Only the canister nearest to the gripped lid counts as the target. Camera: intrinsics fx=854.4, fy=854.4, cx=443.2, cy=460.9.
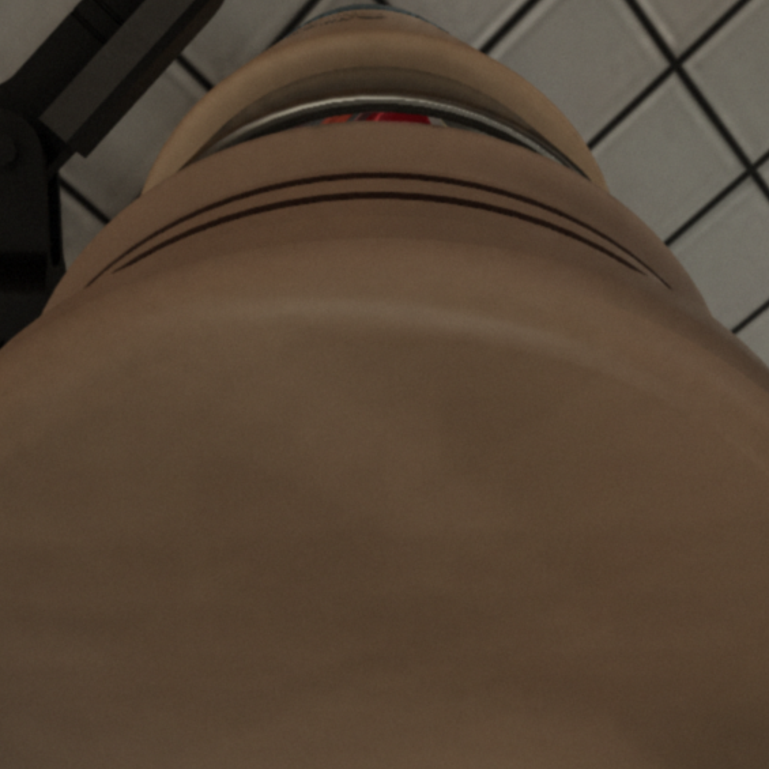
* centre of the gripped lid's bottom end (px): (387, 482)
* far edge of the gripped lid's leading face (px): (400, 716)
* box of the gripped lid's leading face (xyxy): [24, 121, 729, 715]
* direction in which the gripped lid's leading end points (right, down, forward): [-0.06, -0.54, 0.84]
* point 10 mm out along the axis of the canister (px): (390, 426)
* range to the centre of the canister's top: 9.0 cm
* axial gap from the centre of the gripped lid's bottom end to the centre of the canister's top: 13 mm
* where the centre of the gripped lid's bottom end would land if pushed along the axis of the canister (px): (384, 421)

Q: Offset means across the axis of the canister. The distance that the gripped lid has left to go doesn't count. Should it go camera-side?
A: Yes.

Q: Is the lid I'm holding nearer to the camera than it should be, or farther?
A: It's farther than it should be.

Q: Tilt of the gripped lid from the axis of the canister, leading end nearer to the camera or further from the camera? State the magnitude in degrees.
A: 3.7° nearer

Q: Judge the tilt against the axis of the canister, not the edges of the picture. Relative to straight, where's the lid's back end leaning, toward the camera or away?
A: It's leaning away from the camera.

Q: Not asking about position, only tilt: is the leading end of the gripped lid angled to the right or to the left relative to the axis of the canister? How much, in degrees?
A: 1.2° right

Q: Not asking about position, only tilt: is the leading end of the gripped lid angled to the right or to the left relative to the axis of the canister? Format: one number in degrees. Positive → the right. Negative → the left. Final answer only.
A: 1.2
